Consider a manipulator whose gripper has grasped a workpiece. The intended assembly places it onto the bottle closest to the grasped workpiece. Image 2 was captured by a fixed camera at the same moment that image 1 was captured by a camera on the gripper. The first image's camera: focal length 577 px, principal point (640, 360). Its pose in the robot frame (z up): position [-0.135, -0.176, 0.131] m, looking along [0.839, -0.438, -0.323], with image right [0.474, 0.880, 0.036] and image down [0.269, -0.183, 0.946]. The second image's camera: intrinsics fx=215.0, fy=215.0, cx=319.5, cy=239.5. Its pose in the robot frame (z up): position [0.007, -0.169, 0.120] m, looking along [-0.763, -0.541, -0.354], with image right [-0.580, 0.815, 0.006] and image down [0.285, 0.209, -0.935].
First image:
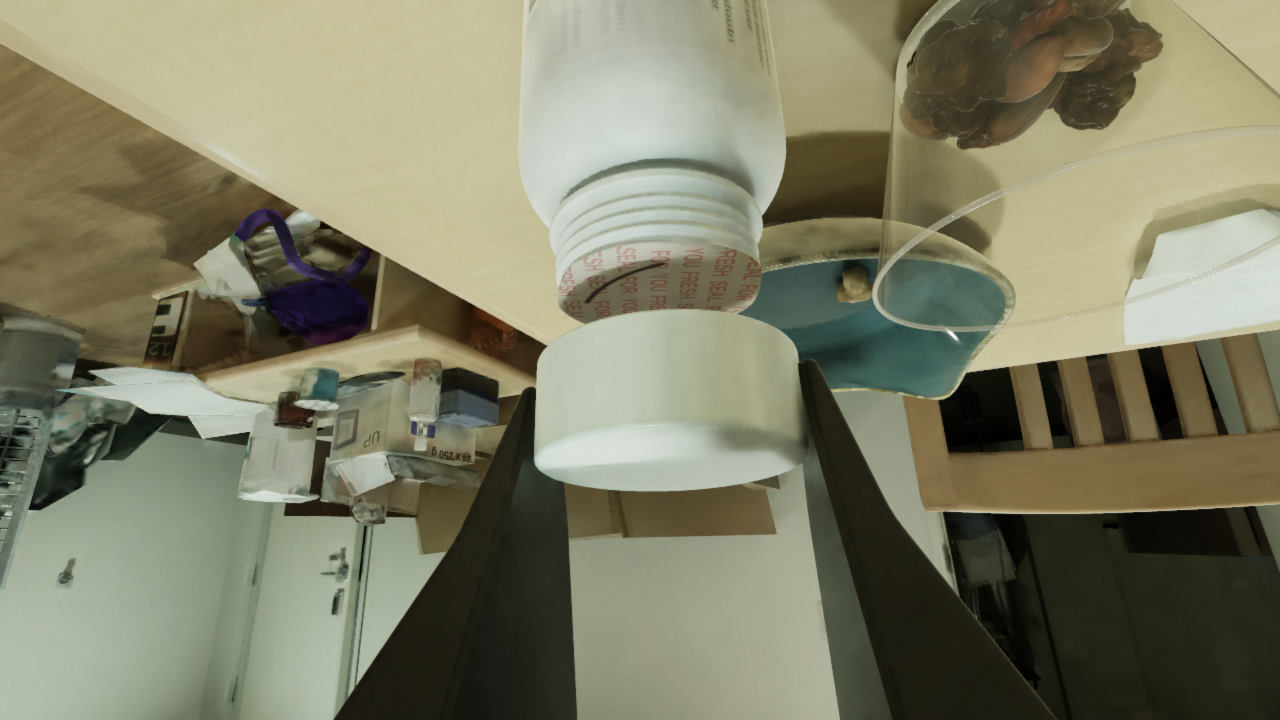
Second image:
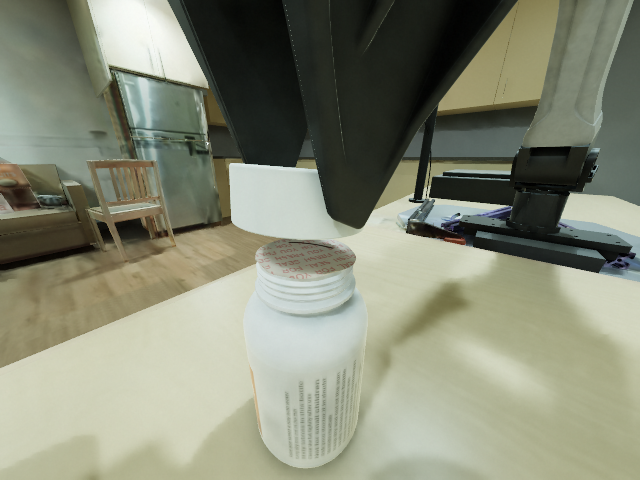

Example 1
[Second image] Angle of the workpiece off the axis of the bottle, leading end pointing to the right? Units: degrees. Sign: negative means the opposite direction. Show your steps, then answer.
Leading end at (300, 219)
10 mm back along its center line: (301, 190)
If it were straight, that would be at (299, 190)
The difference has a component of 2.2 px to the right
At about 3.02 px/mm, that's 2.2 / 3.02 = 0.7 mm
Its back end leans asin(0.7 / 10) = 4° that way, so its leading end points to the left
Answer: -4
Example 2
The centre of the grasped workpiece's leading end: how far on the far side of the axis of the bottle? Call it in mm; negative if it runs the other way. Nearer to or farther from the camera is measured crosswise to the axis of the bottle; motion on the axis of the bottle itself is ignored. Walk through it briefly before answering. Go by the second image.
The second image: leading end at (300, 219), bottle at (304, 252)
The first image: leading end at (666, 369), bottle at (660, 297)
Let g be the gap along the axis, d the offset away from the second image's camera, and s the offset to the right in the second image
s ≈ -1.4 mm
In the second image it looks 11.4 mm out along the axis: 0.91 g + 0.41 d = 11.4
In the first image it looks 0.4 mm across the axis (right is positive): -0.91 d + 0.42 s = 0.4
Solving: g = 13.0 mm, d = -1.1 mm
Answer: -1.1
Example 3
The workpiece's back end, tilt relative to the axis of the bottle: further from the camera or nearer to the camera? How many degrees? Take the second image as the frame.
further, 2°
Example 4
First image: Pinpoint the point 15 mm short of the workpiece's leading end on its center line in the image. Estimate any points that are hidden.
(670, 454)
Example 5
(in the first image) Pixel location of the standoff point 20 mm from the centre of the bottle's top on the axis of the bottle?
(666, 406)
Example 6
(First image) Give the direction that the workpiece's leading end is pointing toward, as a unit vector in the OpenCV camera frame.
[-0.03, -0.92, 0.40]
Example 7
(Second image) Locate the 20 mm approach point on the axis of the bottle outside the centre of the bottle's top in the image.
(303, 199)
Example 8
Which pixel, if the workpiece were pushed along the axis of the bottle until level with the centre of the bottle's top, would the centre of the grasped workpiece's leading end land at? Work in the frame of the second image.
(301, 253)
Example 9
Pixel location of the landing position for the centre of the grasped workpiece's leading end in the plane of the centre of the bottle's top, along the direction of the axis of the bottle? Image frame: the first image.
(662, 301)
